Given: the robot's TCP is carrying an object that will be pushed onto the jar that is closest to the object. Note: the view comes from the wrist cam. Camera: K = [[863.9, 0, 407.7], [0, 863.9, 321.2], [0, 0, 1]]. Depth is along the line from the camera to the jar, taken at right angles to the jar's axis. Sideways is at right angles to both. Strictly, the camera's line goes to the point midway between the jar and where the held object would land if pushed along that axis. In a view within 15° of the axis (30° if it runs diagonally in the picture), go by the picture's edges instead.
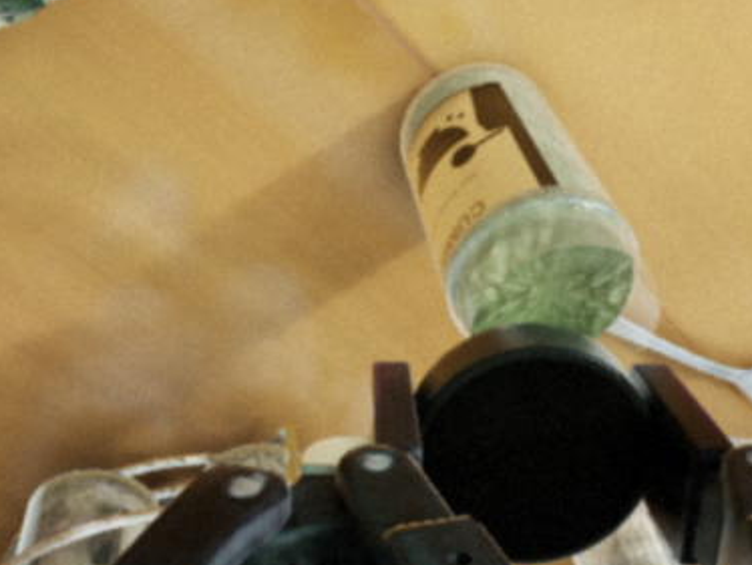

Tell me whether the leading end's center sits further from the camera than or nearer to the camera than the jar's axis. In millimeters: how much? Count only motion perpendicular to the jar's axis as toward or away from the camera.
further, 5.0 mm

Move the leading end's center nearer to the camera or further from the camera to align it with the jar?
nearer

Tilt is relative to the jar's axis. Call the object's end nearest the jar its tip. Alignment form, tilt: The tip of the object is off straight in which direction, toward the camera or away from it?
The tip is off straight by 18° away from the camera.

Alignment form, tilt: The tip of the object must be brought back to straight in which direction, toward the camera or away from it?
The tip must be brought back 18° toward the camera.
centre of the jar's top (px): (549, 293)
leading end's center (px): (522, 430)
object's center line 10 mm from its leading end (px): (531, 456)
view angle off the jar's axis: 40°
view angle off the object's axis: 30°
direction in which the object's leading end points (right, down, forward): [-0.04, -0.36, 0.93]
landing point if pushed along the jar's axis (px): (488, 336)
